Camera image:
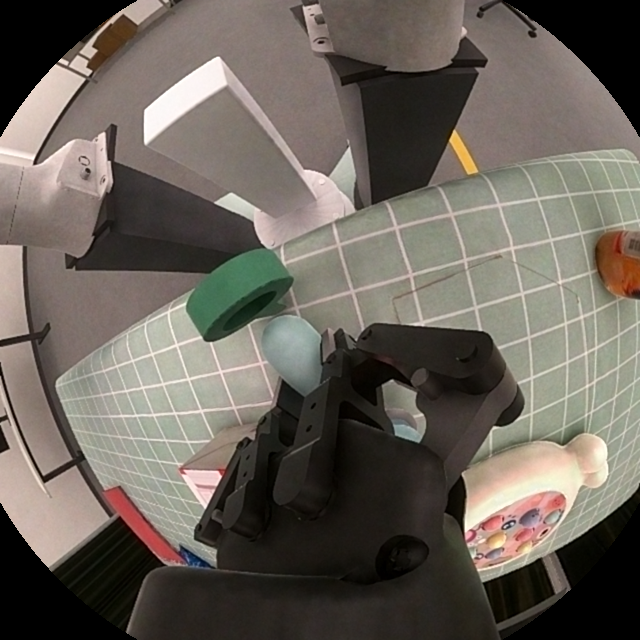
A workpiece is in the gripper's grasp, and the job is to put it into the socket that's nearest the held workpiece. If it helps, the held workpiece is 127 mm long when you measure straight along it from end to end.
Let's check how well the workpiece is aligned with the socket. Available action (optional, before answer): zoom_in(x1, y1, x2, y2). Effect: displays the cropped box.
zoom_in(190, 260, 380, 450)
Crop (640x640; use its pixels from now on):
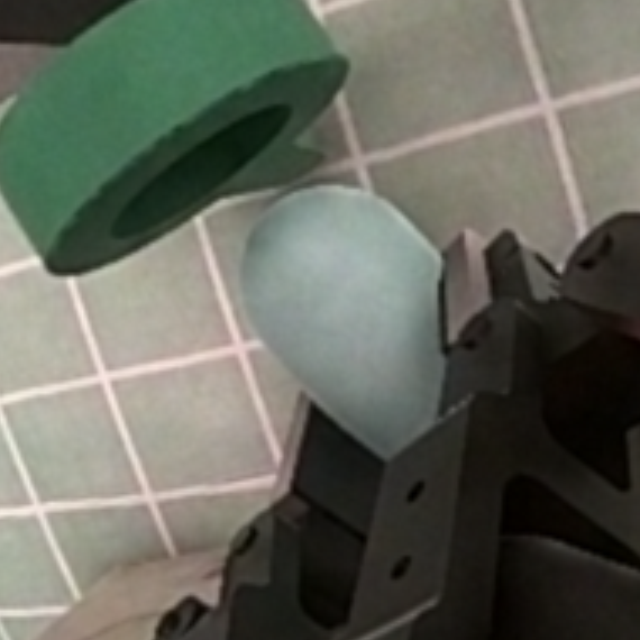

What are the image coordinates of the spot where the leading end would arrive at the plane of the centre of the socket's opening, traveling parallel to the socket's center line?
[233, 157]

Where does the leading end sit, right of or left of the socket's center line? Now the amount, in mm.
5.7 mm right

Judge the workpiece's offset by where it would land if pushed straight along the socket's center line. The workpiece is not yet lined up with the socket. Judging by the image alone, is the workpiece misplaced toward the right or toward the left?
Toward the right

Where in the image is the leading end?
[270, 209]

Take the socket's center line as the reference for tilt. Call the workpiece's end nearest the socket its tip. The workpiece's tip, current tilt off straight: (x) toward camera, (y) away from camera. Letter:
y

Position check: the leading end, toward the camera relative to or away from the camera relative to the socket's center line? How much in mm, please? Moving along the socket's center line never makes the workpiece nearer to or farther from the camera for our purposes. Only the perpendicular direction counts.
Can't tell exactly from this view: somewhere between 1.0 mm toward and 10.0 mm away. I'd look again from closer, or from another side.

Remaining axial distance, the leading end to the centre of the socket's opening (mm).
11.0 mm

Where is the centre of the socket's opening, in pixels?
[202, 173]

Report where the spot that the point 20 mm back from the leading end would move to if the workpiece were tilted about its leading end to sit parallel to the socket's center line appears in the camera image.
[339, 305]

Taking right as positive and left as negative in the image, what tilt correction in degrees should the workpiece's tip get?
5°
